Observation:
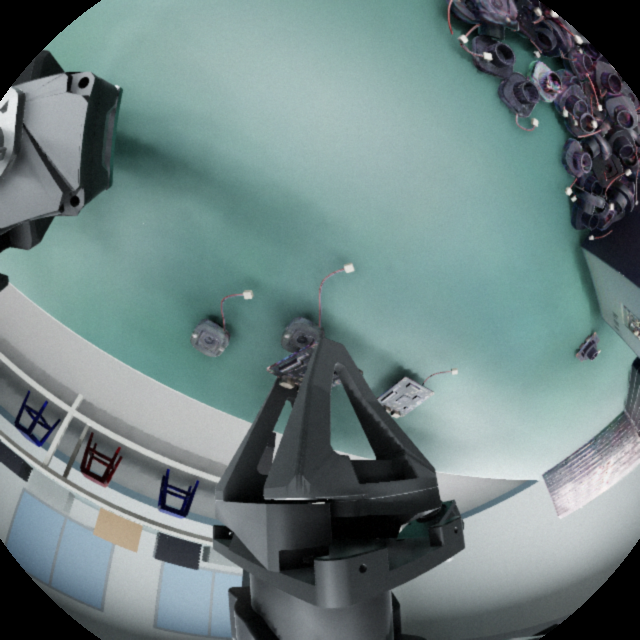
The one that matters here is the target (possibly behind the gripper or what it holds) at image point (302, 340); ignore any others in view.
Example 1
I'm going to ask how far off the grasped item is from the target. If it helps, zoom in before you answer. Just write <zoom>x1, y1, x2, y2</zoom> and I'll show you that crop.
<zoom>220, 290, 360, 430</zoom>
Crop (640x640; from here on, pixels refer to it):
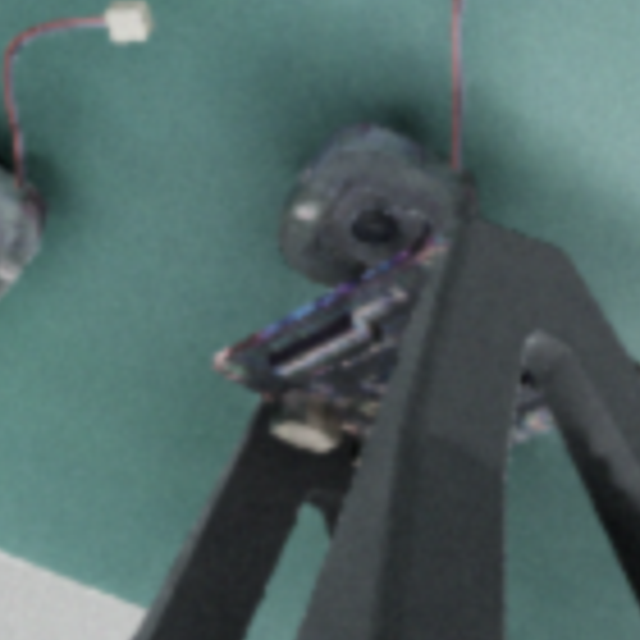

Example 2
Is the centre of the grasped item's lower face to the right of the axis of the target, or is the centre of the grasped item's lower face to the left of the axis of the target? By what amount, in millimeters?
7.7 mm right

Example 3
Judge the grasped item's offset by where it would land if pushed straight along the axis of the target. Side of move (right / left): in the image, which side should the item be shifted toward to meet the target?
Left

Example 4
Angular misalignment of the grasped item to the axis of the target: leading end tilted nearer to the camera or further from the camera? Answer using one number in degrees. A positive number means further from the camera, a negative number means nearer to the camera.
-12.1

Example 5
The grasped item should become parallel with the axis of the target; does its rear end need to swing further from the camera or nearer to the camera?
nearer

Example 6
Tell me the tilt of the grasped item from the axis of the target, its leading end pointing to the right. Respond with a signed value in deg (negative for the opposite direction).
1.7

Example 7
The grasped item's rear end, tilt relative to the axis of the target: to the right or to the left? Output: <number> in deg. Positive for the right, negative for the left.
-1.7

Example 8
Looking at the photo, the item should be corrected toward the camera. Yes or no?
No
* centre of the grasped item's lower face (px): x=434, y=365
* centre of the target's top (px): x=376, y=231
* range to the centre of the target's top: 16.6 cm
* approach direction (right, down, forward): [-0.02, -0.58, 0.81]
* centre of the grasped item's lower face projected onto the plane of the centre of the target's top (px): x=433, y=219
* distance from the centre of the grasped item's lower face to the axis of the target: 8.0 mm
